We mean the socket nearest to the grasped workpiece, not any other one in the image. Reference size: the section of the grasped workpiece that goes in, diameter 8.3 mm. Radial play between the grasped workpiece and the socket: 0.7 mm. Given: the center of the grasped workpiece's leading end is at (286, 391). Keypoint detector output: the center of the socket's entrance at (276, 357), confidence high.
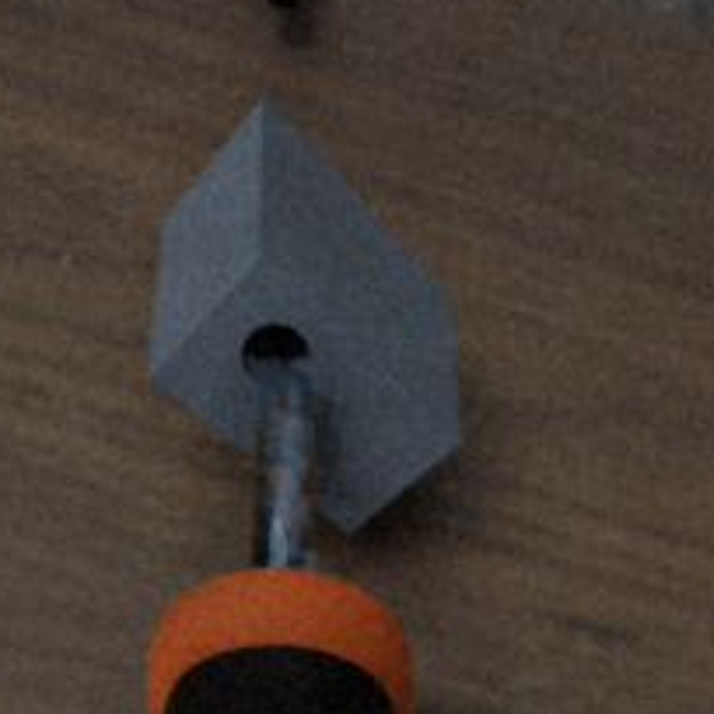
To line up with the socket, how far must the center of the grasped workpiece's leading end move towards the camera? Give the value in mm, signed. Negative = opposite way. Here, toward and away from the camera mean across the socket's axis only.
2.1
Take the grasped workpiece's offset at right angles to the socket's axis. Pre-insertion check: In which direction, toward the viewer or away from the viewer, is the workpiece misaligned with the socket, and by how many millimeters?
Away from the viewer, 2.1 mm
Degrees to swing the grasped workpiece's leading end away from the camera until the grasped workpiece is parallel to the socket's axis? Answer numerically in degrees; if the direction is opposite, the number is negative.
0
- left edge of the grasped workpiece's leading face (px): (256, 389)
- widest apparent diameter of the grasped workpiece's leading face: 59 px
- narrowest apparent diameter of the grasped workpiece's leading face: 54 px
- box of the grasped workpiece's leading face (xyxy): [256, 363, 315, 418]
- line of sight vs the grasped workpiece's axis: 36 degrees
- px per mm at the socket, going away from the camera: 6.7
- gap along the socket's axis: 4.2 mm
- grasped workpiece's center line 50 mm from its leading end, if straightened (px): (280, 669)
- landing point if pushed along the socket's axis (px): (286, 371)
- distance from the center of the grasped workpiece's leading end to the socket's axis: 2.6 mm
